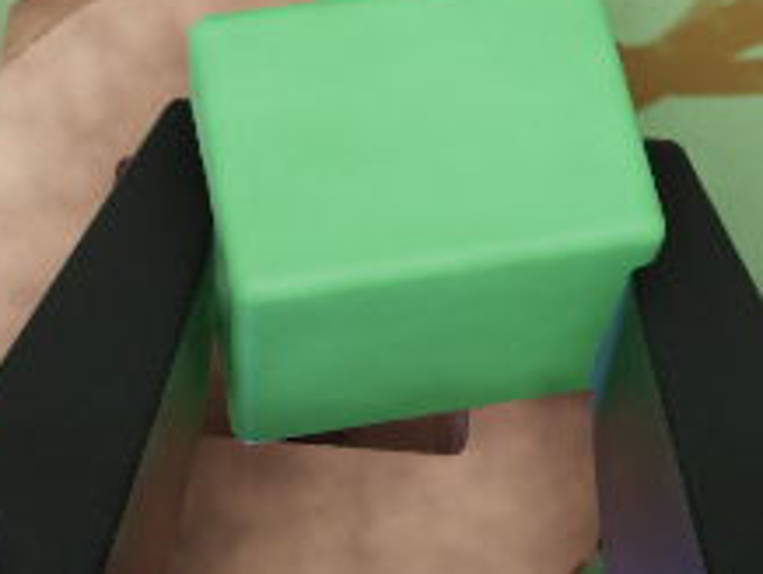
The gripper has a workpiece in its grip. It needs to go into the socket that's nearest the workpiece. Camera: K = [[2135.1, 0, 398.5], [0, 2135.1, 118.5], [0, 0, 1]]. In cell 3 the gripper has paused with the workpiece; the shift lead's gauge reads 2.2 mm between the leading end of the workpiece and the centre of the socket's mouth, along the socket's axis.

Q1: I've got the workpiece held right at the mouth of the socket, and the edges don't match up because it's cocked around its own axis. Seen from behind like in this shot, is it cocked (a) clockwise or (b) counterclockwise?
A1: b
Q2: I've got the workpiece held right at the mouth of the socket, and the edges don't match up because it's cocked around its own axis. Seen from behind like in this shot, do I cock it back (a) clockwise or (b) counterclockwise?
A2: a
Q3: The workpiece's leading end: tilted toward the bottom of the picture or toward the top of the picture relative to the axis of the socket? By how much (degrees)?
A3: 8 deg down
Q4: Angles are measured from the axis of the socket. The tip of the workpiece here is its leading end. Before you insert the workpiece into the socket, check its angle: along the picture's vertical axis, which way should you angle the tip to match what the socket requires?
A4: Up
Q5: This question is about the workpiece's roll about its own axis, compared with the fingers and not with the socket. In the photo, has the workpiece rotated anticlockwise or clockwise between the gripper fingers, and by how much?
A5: It has rotated 14° anticlockwise between the fingers.
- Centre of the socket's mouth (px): (288, 302)
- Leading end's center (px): (395, 292)
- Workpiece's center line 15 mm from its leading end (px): (410, 203)
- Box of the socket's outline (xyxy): [83, 154, 483, 457]
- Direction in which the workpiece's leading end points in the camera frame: [-0.07, 0.47, 0.88]
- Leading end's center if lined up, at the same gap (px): (288, 295)
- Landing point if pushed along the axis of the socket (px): (394, 300)
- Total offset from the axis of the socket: 8 mm
